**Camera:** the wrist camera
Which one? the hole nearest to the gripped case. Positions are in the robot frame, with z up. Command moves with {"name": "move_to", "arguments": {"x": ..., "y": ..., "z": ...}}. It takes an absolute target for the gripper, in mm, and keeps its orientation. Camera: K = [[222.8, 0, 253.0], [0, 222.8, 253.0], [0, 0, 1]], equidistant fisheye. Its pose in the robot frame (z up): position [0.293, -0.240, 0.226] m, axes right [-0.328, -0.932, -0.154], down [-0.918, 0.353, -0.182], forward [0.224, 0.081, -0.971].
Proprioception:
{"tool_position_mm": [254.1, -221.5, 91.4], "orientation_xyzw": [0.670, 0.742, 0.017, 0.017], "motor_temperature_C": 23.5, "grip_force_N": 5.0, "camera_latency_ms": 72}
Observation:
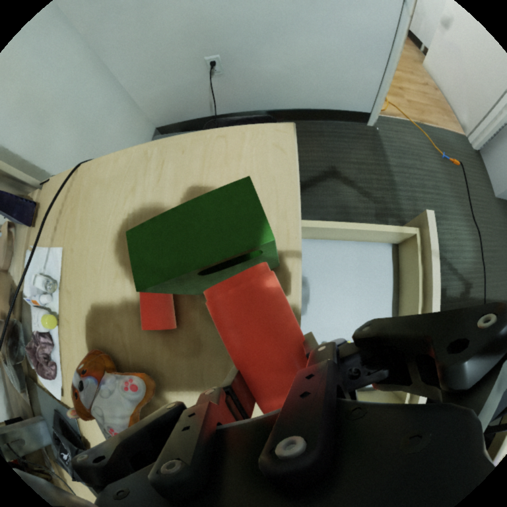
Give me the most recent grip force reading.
5.0 N
